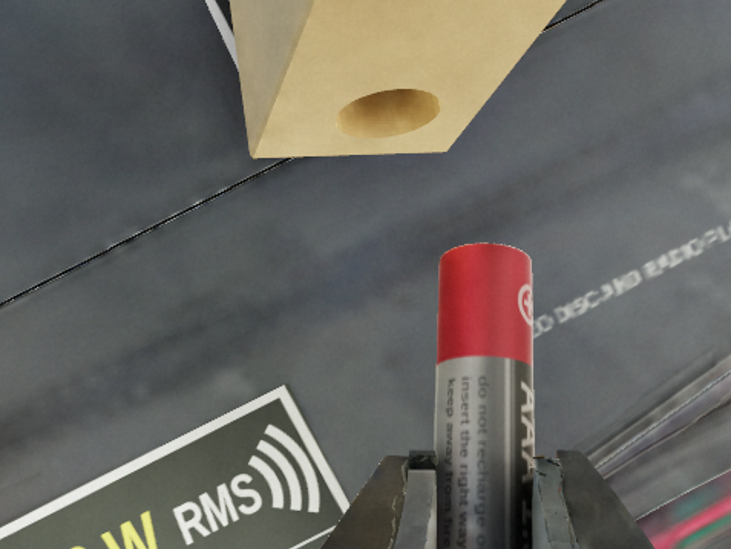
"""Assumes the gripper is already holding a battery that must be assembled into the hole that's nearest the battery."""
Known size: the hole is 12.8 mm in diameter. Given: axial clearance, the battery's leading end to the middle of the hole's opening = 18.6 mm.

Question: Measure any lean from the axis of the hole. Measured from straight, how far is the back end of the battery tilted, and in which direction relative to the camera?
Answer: 6°, toward the camera

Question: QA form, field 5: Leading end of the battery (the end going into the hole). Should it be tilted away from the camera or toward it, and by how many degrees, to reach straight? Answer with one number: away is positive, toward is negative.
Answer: -6°

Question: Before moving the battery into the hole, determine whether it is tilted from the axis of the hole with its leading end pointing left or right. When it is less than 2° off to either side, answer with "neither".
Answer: right

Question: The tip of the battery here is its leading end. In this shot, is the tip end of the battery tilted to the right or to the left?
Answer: It's tilted to the right.

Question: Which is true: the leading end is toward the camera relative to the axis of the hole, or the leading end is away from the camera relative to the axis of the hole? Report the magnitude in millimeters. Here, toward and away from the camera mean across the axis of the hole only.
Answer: 0.3 mm toward
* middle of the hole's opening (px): [388, 114]
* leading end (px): [485, 248]
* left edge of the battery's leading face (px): [441, 248]
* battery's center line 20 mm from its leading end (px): [484, 428]
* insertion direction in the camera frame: [-0.19, -0.92, 0.34]
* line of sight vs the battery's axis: 68°
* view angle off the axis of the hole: 65°
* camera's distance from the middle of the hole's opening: 11.4 cm
